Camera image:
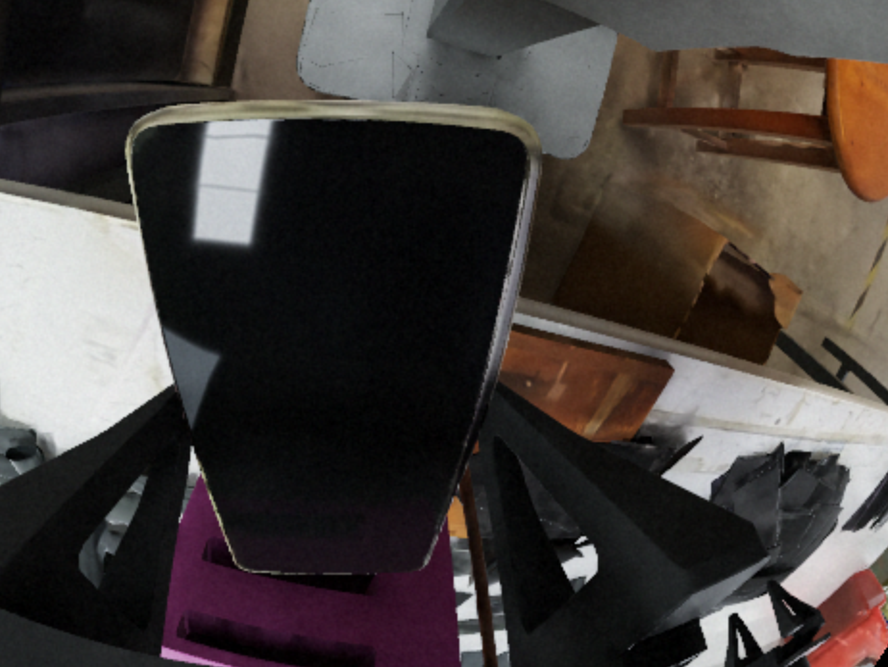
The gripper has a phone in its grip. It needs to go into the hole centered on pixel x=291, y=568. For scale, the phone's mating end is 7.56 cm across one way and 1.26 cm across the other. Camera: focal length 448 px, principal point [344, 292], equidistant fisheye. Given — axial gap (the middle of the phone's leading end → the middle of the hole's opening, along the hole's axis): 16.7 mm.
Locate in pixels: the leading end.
[332, 563]

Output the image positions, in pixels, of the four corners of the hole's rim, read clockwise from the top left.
[209, 534], [379, 570], [378, 596], [200, 560]

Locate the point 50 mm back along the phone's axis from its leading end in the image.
[332, 499]

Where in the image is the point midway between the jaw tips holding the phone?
[334, 402]

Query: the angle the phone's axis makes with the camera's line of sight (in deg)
25 degrees

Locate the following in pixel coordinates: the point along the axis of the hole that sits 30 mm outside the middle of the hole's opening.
[302, 533]

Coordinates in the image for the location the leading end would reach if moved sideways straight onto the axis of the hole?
[297, 550]

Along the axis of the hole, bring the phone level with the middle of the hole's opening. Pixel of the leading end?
[324, 580]

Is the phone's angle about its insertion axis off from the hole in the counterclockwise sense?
Yes.

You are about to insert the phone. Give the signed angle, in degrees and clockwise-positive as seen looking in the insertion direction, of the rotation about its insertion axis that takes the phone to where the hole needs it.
+6°

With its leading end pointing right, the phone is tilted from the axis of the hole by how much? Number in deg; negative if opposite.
+10

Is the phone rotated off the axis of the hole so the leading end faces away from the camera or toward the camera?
away

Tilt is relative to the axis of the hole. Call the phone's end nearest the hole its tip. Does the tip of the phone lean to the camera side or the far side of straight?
It leans to the far side, by 8°.

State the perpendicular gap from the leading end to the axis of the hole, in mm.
15 mm
